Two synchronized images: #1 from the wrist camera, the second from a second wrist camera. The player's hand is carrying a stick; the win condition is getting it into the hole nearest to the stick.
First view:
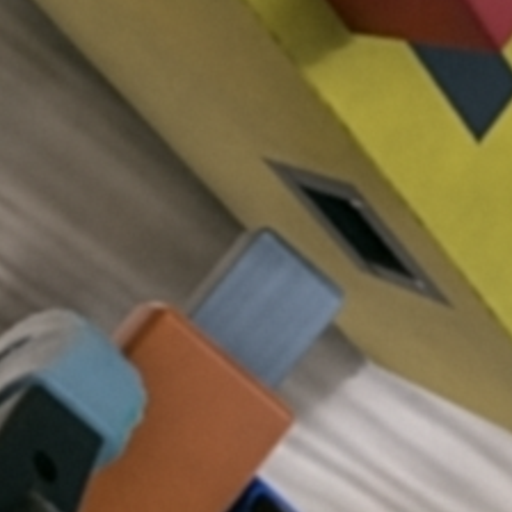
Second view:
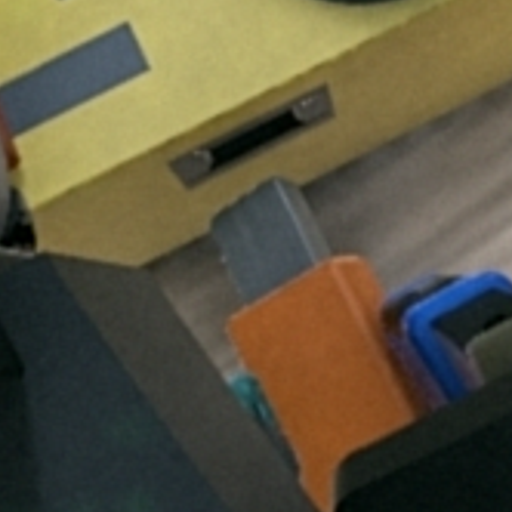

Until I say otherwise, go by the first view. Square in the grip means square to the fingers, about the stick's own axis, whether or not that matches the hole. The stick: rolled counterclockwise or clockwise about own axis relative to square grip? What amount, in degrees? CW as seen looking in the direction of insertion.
Counterclockwise, 14.2°
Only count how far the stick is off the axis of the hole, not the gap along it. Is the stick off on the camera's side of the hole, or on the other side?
the camera's side
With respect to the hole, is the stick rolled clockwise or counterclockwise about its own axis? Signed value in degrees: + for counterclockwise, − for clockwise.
+26.5
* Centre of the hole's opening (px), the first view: x=356, y=231
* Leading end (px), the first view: x=301, y=258
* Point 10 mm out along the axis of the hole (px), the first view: x=304, y=299
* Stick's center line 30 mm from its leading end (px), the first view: x=130, y=465
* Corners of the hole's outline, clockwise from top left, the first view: x=301, y=186, x=349, y=202, x=412, y=277, x=363, y=258
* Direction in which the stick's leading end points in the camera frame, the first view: [0.65, -0.76, 0.09]
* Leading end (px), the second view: x=248, y=196
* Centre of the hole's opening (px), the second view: x=254, y=138
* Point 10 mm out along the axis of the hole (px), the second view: x=285, y=201
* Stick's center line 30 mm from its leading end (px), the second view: x=343, y=394
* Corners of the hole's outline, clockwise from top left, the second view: x=201, y=154, x=298, y=106, x=304, y=123, x=211, y=170
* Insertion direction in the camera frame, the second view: [-0.43, -0.83, 0.36]
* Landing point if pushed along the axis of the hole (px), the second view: x=226, y=152
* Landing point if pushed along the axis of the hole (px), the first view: x=338, y=210
